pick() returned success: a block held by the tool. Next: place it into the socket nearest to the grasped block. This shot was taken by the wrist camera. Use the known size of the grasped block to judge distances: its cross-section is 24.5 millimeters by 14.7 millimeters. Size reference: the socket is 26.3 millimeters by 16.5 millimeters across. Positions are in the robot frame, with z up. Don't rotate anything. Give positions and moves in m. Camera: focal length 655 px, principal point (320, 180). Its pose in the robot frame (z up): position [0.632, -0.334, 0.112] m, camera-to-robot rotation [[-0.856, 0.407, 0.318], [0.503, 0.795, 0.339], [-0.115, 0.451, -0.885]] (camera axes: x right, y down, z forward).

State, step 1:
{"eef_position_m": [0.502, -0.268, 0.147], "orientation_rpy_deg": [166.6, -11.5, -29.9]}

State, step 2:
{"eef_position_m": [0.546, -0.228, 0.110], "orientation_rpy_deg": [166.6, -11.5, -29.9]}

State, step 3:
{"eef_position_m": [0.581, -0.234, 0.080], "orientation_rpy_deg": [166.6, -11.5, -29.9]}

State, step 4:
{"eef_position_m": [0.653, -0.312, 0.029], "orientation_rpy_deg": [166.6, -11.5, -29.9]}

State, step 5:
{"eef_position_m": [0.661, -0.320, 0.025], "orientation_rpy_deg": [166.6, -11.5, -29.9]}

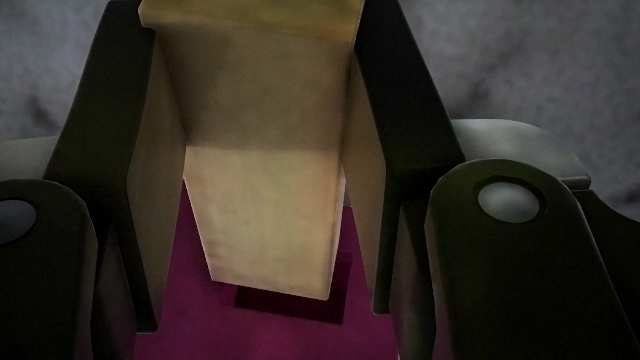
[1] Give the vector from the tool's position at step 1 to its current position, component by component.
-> [0.159, -0.052, -0.122]
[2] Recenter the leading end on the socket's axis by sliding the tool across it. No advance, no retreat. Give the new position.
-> [0.659, -0.317, 0.027]
